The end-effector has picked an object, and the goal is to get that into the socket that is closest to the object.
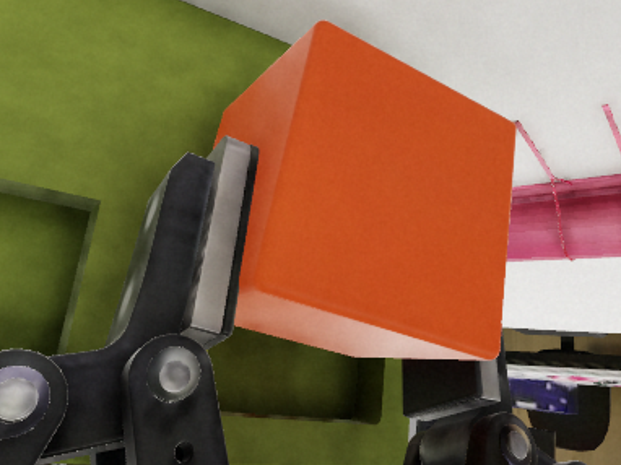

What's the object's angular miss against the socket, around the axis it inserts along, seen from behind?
6.2 degrees clockwise

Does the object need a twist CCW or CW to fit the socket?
It needs a 6.2° twist CCW.

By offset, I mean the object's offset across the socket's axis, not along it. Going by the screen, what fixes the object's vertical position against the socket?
Bring it lower

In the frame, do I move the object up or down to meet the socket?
down

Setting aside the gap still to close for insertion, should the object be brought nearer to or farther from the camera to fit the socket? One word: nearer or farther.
farther
